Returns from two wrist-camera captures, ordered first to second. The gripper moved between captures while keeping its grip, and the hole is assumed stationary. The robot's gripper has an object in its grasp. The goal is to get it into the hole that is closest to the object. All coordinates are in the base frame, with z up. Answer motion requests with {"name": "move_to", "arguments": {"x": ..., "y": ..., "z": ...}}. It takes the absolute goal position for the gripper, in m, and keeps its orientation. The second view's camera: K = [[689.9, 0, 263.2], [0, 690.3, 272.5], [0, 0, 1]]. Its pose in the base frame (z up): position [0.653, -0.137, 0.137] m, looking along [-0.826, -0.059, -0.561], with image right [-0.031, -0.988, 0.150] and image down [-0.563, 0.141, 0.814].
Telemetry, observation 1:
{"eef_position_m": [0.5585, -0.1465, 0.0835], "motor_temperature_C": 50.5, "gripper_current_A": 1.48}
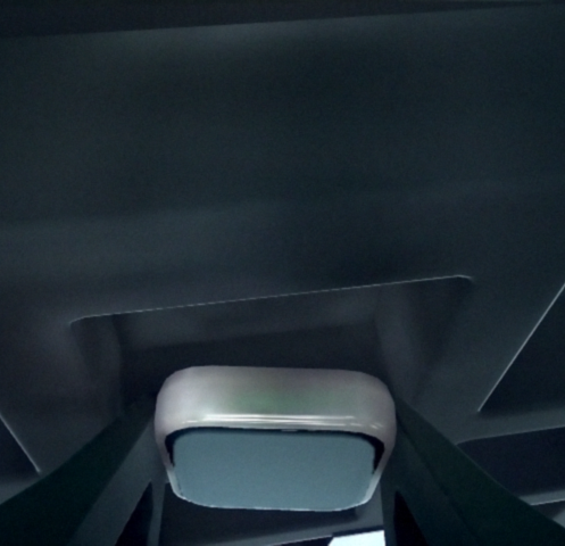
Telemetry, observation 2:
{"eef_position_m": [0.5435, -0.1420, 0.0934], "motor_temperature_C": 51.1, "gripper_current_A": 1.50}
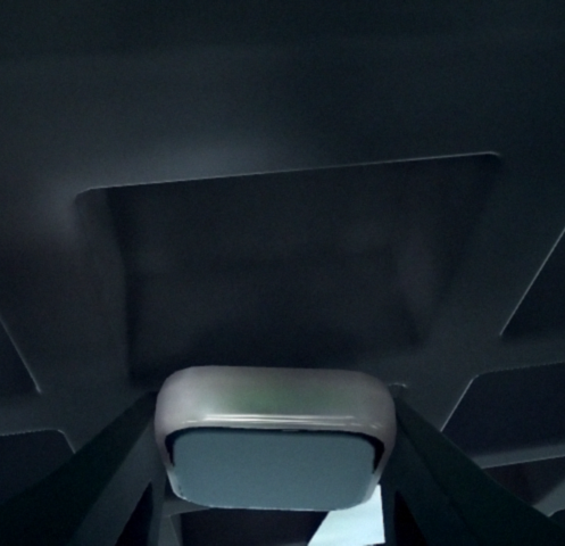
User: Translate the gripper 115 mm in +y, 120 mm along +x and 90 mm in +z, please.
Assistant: {"name": "move_to", "arguments": {"x": 0.6635, "y": -0.0270, "z": 0.1834}}

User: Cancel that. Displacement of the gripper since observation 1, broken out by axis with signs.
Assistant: [-0.0150, 0.0045, 0.0099]

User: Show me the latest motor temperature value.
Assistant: 51.1 C
